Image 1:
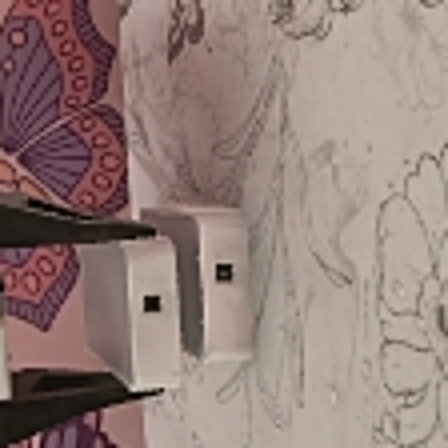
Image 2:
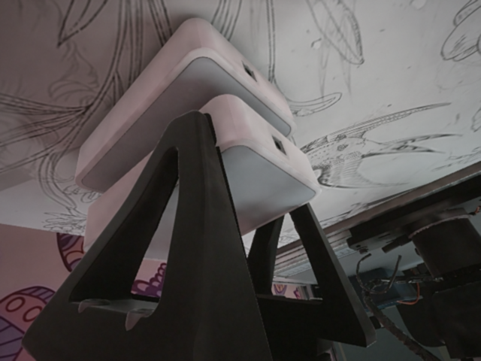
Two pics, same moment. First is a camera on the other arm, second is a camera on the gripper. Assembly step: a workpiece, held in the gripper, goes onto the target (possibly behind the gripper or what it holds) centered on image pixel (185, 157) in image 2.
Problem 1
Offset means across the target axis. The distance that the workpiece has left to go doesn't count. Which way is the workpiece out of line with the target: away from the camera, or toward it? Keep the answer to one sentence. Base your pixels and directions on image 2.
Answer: It is out of line away from the camera.

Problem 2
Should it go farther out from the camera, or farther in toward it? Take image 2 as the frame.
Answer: Farther in toward the camera, 9.8 mm.

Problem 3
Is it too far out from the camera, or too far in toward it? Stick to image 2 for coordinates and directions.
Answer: Too far out from the camera, 9.8 mm.

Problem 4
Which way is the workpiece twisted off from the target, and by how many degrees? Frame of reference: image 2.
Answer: Clockwise, 1.9°

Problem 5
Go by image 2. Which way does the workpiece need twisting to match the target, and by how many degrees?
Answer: Counterclockwise, 1.9°

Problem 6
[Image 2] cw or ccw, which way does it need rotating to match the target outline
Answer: ccw

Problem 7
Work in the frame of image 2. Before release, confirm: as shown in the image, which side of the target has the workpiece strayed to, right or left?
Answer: Right

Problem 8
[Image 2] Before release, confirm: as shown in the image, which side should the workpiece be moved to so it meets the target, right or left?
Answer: Left

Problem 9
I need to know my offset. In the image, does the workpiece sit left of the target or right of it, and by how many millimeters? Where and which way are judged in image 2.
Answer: Right of it, 4.6 mm
